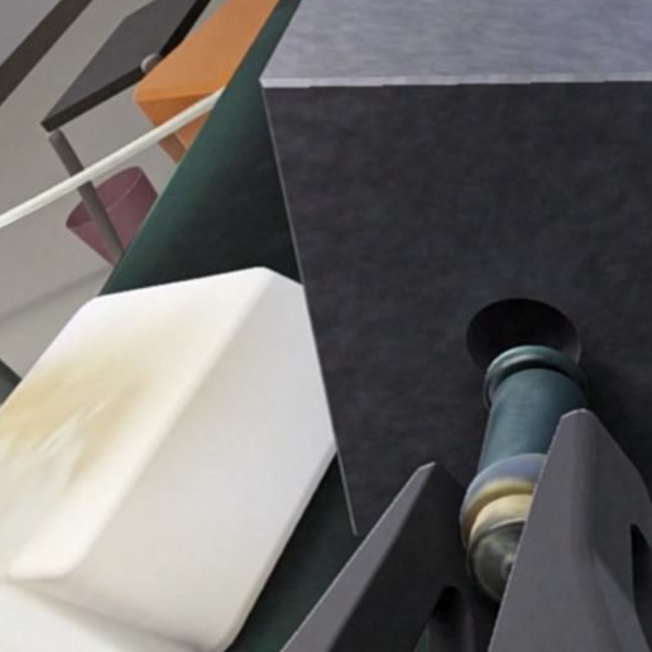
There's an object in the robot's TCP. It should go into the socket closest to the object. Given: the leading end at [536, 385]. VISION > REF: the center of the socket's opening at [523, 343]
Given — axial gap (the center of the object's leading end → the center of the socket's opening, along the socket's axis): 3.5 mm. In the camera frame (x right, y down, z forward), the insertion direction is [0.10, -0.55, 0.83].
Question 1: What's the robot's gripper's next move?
Swing the object's tail end 5° to the far side, pivoting on its leading end. Move the object 2.5 mm left and 4.3 mm to the near side. Then slide it straight in.
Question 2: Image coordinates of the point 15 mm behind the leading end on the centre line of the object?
[528, 459]
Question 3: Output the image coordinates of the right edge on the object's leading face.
[587, 392]
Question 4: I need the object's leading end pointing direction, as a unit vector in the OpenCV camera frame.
[0.10, -0.48, 0.87]
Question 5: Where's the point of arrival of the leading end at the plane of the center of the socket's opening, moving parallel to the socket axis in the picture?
[538, 368]
